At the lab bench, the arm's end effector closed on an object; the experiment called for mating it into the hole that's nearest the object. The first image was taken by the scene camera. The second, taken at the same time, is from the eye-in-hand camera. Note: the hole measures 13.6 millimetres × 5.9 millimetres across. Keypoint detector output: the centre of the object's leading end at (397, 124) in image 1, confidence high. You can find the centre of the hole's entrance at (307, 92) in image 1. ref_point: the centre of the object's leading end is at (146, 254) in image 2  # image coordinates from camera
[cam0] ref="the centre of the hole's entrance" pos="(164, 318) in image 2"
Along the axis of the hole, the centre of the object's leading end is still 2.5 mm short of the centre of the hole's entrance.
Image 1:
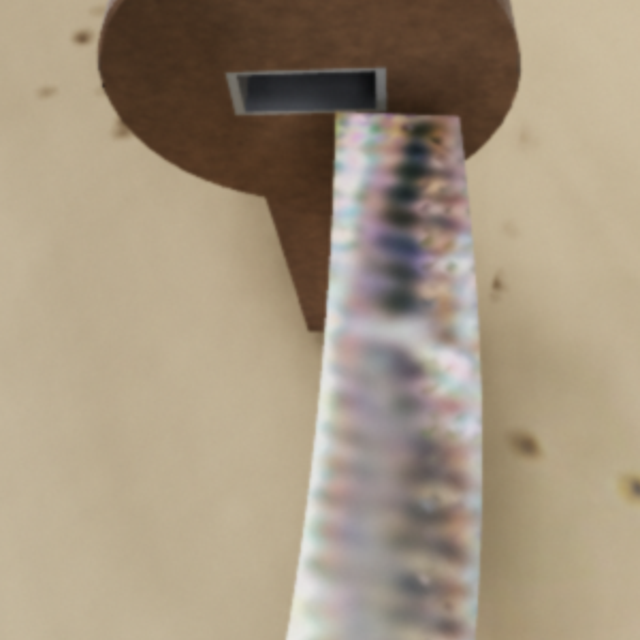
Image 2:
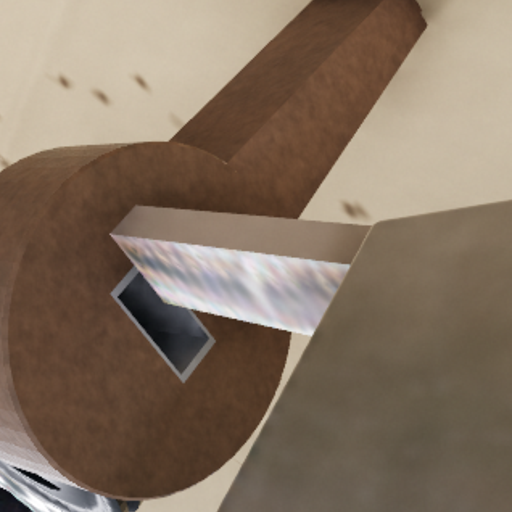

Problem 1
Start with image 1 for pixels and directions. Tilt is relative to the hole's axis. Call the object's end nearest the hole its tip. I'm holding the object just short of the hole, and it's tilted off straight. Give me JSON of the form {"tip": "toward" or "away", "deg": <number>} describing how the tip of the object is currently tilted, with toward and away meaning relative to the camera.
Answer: {"tip": "away", "deg": 5}
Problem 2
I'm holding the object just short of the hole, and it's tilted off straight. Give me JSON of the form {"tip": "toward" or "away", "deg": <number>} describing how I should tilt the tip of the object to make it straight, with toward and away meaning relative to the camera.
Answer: {"tip": "toward", "deg": 5}
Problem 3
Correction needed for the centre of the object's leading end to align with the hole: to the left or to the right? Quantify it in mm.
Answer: left, 8.9 mm
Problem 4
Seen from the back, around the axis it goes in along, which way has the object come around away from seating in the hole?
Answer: Counterclockwise
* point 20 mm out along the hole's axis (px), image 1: (295, 277)
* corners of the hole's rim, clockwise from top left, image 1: (236, 75), (375, 70), (376, 109), (244, 112)
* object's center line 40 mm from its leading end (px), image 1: (385, 545)
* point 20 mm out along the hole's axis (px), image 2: (275, 332)
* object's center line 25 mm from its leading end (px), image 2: (279, 276)
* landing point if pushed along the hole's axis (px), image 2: (134, 253)
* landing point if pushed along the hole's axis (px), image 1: (396, 103)
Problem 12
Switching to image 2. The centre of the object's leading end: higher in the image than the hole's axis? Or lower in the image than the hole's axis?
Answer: higher
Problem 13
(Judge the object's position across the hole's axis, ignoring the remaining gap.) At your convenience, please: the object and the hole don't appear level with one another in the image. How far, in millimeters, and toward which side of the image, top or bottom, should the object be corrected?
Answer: Toward the bottom, 7.3 mm
